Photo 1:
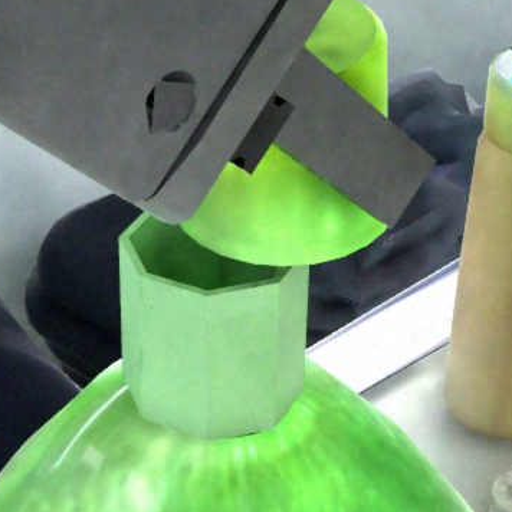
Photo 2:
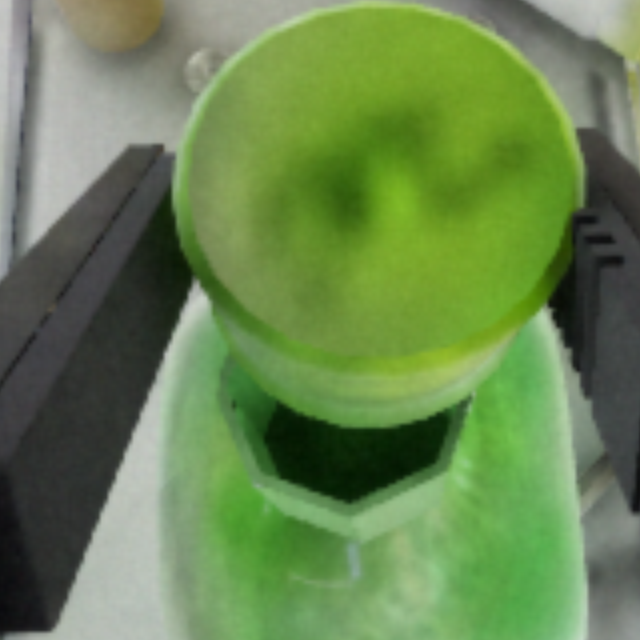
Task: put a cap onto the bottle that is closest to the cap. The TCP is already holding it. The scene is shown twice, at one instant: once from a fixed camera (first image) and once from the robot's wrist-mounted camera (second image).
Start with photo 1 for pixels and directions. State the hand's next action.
Swing the cap's top 4° right and 4° farther from the camera, pivoting on its lower end. Shift the cap 11.2 mm left and 5.7 mm closer to the camera. Then guide it straight on.

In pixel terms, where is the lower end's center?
[284, 199]

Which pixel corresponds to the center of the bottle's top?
[214, 240]

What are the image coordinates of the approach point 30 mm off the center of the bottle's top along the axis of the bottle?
[215, 76]

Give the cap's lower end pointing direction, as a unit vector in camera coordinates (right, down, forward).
[0.08, 0.78, 0.62]

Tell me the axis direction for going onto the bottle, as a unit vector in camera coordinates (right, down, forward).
[0.01, 0.82, 0.58]

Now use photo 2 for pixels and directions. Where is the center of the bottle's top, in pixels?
[346, 381]

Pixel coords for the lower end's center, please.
[369, 268]

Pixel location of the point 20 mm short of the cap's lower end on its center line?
[363, 209]

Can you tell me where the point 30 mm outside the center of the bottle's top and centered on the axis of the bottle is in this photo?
[325, 293]

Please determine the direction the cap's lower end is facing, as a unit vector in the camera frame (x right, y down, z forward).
[0.00, 0.23, 0.97]

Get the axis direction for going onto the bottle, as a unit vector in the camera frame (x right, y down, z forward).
[0.00, 0.31, 0.95]

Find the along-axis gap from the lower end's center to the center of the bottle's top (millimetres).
4.6

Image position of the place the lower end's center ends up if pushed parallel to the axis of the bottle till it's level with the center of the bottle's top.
[371, 282]

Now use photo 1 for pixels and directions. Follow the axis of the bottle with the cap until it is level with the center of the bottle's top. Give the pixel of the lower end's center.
[283, 222]
